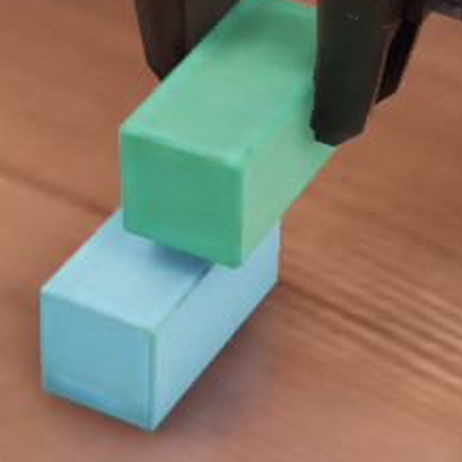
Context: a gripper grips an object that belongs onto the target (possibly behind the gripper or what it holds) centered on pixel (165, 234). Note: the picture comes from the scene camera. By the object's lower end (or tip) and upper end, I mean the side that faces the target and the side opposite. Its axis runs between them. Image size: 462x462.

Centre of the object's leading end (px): (244, 175)
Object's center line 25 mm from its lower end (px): (245, 85)
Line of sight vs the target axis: 52°
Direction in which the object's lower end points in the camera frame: [-0.06, 0.81, 0.59]
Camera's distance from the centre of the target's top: 53.6 cm
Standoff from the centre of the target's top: 9 mm
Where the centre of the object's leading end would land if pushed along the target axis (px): (242, 205)

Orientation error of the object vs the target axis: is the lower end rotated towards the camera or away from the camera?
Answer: Away

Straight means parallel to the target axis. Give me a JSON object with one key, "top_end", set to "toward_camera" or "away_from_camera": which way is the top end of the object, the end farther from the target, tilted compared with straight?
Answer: {"top_end": "toward_camera"}

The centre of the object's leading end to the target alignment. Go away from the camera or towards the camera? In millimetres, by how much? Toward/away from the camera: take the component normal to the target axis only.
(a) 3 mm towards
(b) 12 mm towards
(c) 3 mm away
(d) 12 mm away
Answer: b

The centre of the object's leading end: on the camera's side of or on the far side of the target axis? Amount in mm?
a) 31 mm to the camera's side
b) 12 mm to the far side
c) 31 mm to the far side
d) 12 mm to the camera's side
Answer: b

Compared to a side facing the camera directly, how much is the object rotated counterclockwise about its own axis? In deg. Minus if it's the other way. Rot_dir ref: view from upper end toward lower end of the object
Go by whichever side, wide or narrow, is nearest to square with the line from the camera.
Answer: -27

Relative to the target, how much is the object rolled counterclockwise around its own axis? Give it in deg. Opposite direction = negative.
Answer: 0
